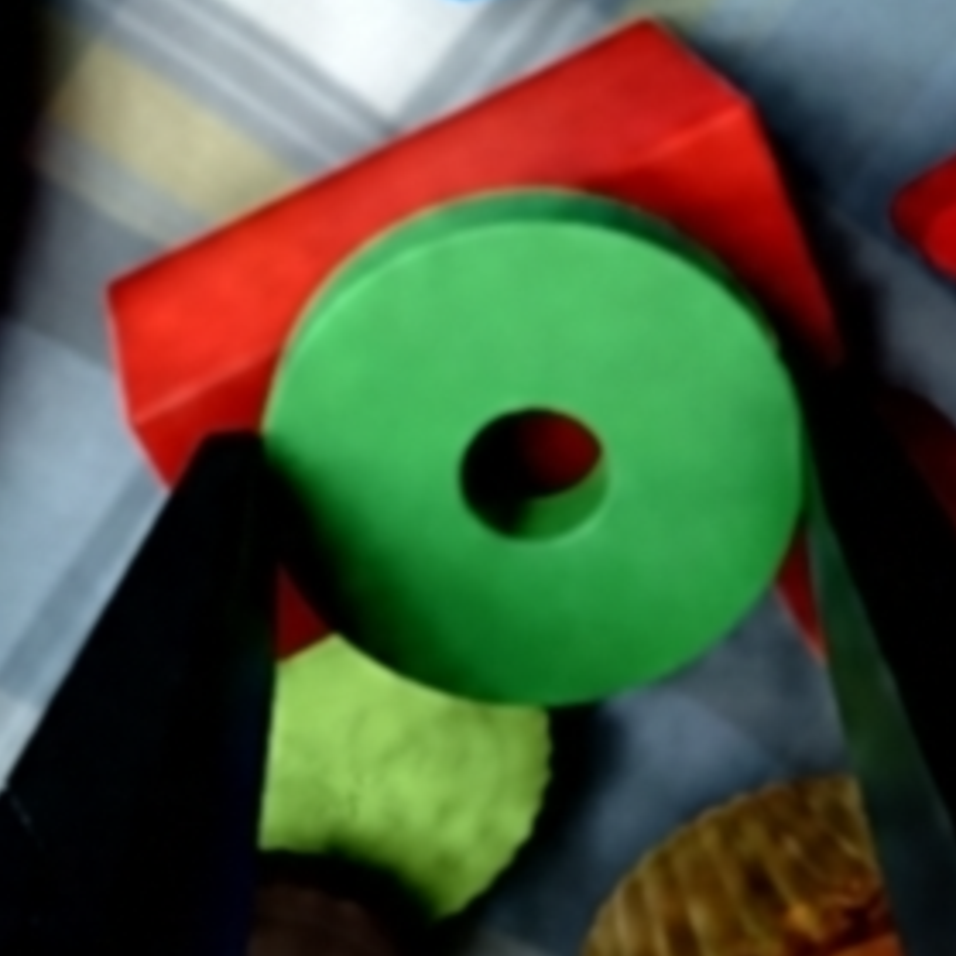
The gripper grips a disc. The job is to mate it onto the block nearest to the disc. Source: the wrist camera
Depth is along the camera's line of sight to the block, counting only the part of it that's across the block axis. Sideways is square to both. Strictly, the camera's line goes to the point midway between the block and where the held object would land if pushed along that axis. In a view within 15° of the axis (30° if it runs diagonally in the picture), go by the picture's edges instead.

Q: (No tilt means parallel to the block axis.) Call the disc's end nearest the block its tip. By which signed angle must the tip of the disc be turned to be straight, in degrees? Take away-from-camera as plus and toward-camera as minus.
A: -7.9°
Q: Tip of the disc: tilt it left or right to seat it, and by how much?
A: Left by 13.1°
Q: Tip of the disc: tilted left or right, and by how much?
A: Right by 13.1°
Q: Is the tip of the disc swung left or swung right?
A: It's swung right.
